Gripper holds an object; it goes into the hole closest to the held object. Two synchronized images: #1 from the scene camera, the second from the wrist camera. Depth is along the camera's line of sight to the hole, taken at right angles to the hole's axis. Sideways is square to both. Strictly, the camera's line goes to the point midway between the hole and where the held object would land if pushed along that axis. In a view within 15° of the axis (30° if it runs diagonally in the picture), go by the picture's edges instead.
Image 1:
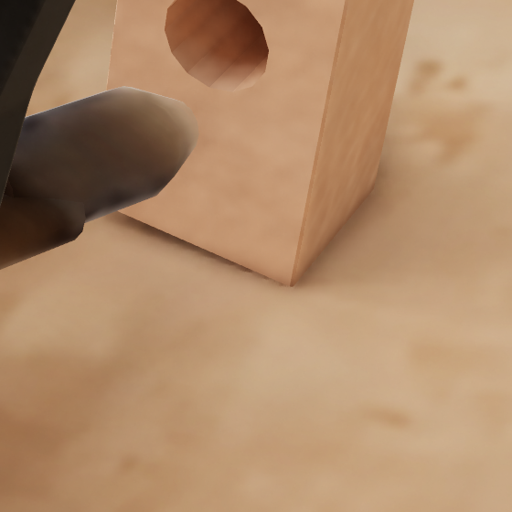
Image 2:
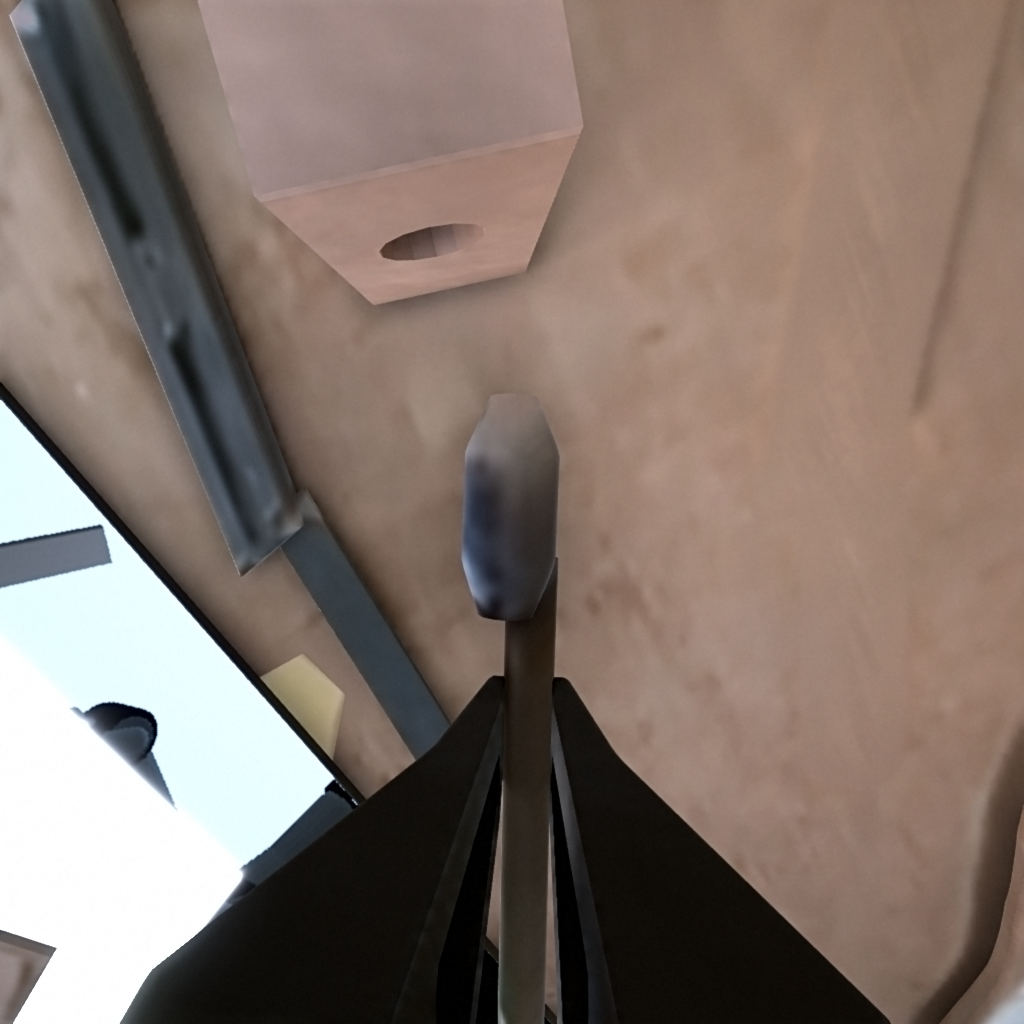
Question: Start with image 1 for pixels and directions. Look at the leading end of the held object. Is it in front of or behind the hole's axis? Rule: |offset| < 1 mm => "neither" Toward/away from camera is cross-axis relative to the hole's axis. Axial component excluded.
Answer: In front

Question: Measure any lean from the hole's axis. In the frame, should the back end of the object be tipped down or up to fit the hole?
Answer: down
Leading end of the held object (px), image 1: (177, 126)
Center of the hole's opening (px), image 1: (216, 40)
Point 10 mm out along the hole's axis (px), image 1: (188, 67)
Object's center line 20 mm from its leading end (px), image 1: (90, 158)
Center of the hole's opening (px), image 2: (433, 243)
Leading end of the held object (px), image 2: (514, 397)
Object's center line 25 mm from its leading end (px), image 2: (510, 529)
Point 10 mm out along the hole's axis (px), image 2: (446, 299)
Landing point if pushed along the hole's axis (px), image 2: (478, 227)
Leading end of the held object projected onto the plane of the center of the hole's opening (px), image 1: (263, 39)

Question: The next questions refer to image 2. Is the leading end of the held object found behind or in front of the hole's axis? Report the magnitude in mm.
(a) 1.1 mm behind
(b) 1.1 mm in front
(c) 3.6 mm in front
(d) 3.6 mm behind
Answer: c

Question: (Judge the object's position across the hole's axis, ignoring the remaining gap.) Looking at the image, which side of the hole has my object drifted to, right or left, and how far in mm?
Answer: Right, 8.5 mm
